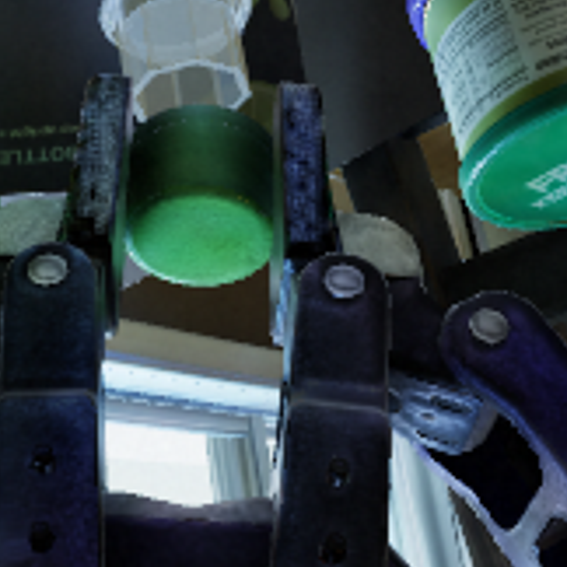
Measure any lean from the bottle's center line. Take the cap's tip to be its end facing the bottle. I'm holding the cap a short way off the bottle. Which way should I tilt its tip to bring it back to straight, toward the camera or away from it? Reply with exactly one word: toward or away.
toward

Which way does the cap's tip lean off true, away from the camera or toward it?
Away

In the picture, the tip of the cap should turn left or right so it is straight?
left

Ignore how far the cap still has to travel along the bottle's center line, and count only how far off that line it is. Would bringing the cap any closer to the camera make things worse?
No

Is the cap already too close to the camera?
No

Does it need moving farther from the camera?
No.
